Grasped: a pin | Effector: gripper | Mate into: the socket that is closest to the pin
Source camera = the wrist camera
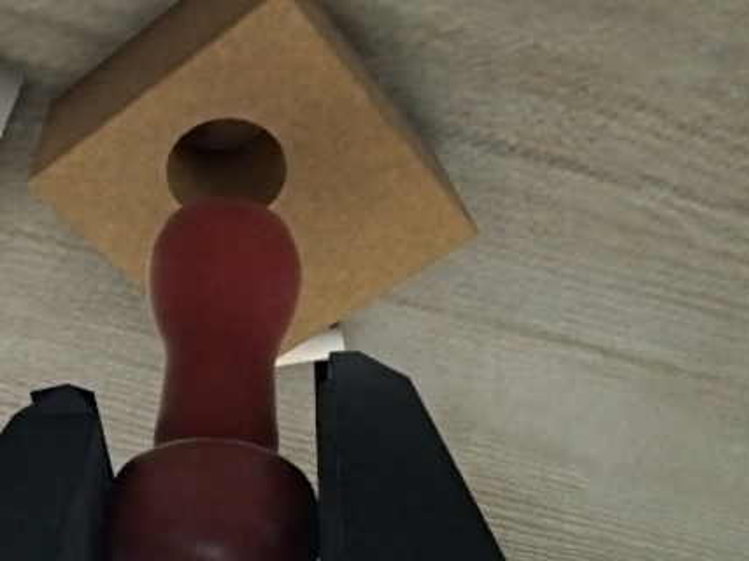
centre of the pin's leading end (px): [226, 242]
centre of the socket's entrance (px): [226, 171]
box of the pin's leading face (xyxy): [157, 194, 295, 286]
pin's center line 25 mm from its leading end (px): [219, 372]
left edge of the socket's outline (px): [166, 177]
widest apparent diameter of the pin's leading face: 138 px
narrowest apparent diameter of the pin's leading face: 91 px
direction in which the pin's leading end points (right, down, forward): [0.04, -0.67, 0.75]
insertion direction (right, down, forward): [-0.05, -0.48, 0.87]
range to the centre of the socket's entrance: 17.6 cm
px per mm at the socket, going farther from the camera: 3.9
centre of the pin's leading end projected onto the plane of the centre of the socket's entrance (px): [216, 134]
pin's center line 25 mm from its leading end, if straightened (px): [235, 346]

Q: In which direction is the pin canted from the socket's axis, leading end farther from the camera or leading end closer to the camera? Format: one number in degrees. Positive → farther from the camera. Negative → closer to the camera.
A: -12

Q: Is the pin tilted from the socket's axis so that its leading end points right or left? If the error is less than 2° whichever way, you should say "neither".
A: right

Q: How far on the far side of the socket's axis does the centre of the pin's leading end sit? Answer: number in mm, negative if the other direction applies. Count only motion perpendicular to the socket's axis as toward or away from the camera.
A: -9
